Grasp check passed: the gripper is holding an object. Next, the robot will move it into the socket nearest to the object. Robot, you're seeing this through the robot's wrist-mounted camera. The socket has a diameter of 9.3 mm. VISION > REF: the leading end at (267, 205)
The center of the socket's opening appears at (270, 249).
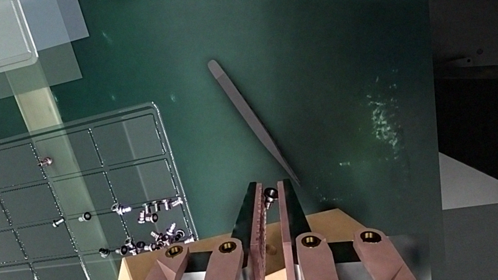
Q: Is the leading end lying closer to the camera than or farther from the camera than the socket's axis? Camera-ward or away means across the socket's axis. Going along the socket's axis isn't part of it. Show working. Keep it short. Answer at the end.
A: Leading end at (267, 205), socket at (270, 249)
Gap along the axis ≈ 28.8 mm
Pushed straight in, it lands at (253, 246)
Its miss has a component of 4.1 px closer to the camera
Scale that way ≈ 1.01 px/mm
Offset = 4.1 / 1.01 = 4.1 mm
Final answer: closer
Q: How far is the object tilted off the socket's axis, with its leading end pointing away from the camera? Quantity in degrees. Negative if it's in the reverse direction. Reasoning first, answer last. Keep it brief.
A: Leading end at (267, 205)
10 mm back along its center line: (272, 193)
If it were straight, that would be at (272, 190)
The difference has a component of 1.9 px closer to the camera
At about 0.73 px/mm, that's 1.9 / 0.73 = 2.6 mm
Its tail end leans asin(2.6 / 10) = 15° that way, so its leading end points farther from the camera
Final answer: 15
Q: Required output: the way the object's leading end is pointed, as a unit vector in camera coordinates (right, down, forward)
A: [-0.22, 0.84, 0.50]
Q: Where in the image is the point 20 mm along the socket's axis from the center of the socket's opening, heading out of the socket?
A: (280, 222)
